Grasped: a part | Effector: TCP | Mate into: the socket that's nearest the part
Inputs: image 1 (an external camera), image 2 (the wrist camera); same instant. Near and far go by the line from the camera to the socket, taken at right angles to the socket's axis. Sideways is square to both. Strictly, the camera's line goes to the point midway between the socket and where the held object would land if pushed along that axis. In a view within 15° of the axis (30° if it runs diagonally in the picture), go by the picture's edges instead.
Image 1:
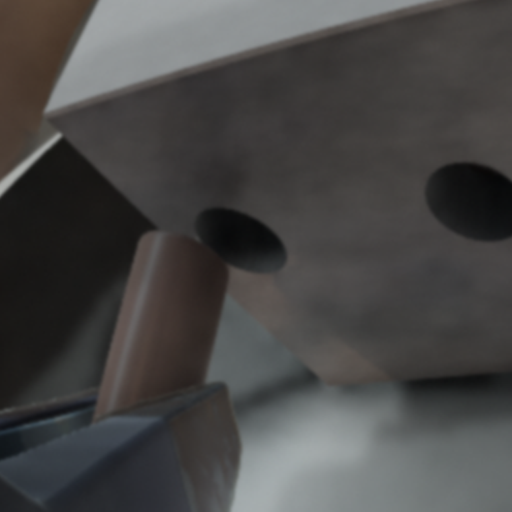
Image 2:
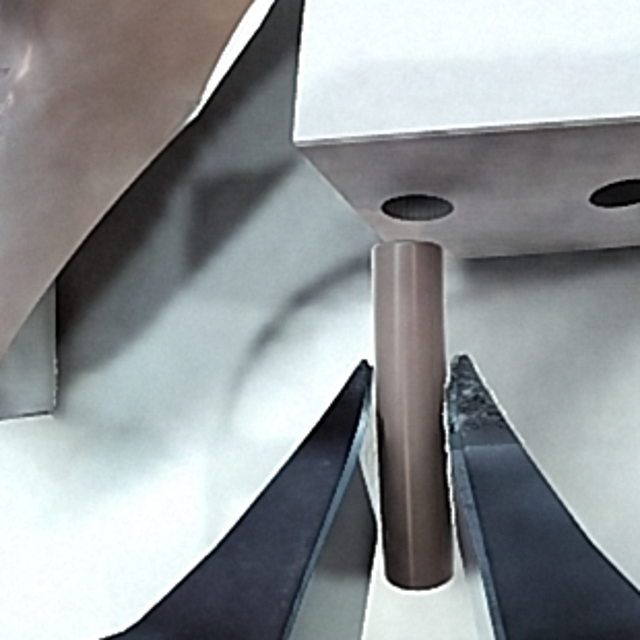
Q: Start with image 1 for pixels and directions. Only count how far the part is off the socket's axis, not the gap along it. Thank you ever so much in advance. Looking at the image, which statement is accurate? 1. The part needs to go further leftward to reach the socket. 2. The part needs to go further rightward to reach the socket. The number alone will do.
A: 2

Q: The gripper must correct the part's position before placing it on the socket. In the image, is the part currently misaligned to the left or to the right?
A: To the left

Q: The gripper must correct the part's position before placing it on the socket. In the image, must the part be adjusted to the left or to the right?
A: To the right

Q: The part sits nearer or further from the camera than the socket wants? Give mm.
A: Nearer, 8 mm.

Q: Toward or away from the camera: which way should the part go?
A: Away from the camera

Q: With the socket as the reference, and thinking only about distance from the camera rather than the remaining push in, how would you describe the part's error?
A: Closer to the camera than the target

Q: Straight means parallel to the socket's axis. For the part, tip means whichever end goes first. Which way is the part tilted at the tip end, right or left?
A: Left

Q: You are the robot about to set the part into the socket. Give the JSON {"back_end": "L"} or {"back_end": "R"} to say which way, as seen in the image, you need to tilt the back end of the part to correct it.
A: {"back_end": "L"}

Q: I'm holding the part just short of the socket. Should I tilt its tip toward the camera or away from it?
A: Away from the camera.
